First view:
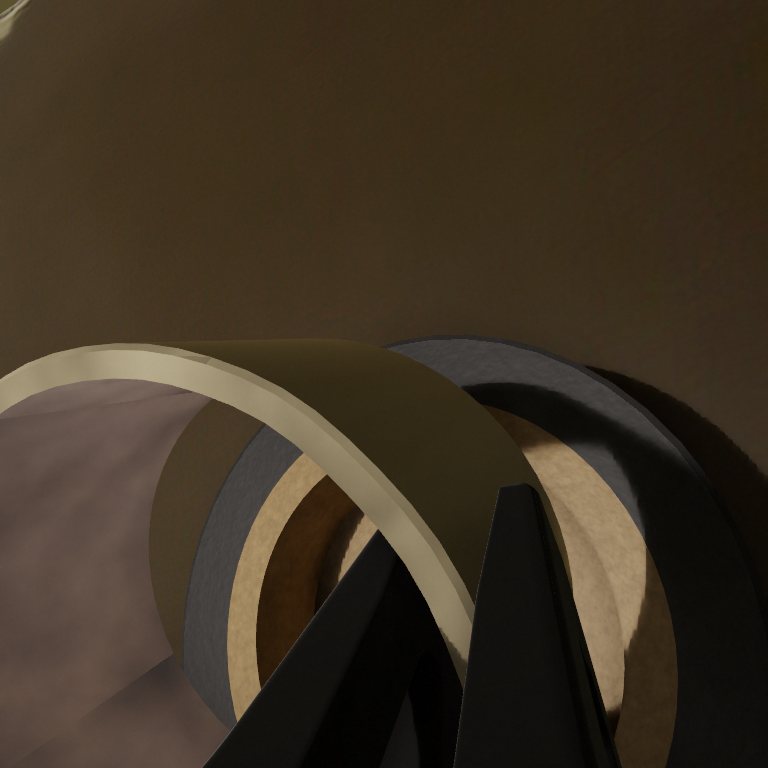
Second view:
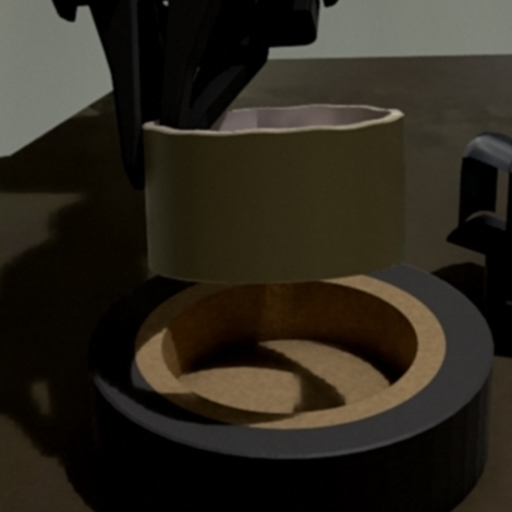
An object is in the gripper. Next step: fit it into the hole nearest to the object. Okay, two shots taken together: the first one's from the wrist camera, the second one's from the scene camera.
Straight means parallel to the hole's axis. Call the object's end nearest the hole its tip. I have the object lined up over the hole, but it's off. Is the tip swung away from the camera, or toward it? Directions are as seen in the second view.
Toward the camera.
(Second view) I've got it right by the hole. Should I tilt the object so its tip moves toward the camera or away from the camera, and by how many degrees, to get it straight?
Tip away from the camera, 20°
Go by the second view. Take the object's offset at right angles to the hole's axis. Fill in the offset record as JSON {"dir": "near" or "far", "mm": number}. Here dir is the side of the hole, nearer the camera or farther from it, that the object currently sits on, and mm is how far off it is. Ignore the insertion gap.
{"dir": "near", "mm": 11}
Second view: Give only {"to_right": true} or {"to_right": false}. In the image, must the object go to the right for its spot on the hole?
{"to_right": true}
